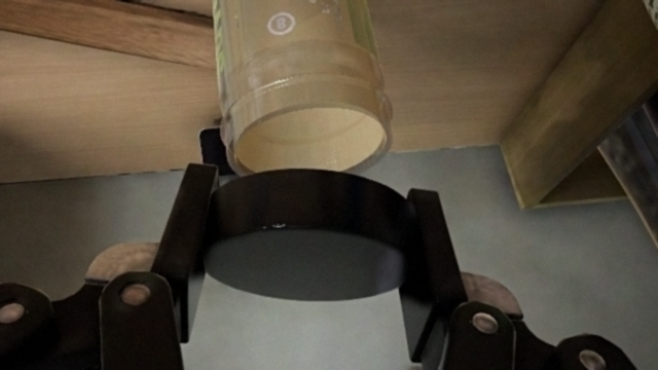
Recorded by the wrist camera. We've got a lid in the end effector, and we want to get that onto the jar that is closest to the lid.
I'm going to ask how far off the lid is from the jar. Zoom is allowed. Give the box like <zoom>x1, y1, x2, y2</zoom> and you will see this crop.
<zoom>100, 50, 420, 370</zoom>
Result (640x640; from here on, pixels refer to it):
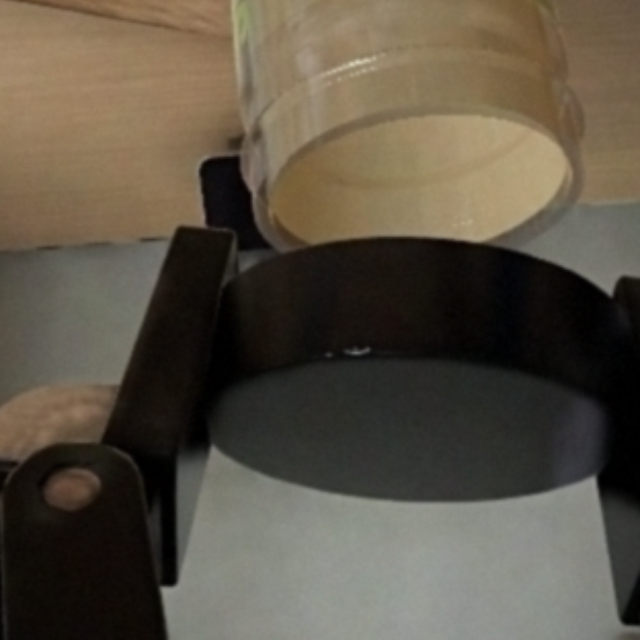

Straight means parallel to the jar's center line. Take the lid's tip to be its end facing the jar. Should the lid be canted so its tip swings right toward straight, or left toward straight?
Left

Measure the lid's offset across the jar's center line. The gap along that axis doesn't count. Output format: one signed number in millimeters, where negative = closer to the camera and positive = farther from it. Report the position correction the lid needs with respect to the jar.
7.1

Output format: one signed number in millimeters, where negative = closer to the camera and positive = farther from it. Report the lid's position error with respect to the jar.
-7.1

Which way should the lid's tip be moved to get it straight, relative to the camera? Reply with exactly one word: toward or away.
toward

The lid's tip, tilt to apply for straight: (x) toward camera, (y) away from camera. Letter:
x

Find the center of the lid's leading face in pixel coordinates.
[420, 339]

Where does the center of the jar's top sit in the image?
[422, 202]

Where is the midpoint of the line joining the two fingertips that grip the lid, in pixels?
[419, 300]

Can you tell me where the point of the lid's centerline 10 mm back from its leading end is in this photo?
[416, 417]

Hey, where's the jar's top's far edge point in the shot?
[431, 274]

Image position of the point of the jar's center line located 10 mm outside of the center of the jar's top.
[431, 267]

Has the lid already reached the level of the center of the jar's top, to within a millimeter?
No

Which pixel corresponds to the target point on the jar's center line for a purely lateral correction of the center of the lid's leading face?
[445, 357]

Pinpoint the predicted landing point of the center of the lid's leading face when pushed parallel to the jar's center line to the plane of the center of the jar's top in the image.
[397, 178]

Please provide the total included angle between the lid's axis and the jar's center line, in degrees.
10 deg
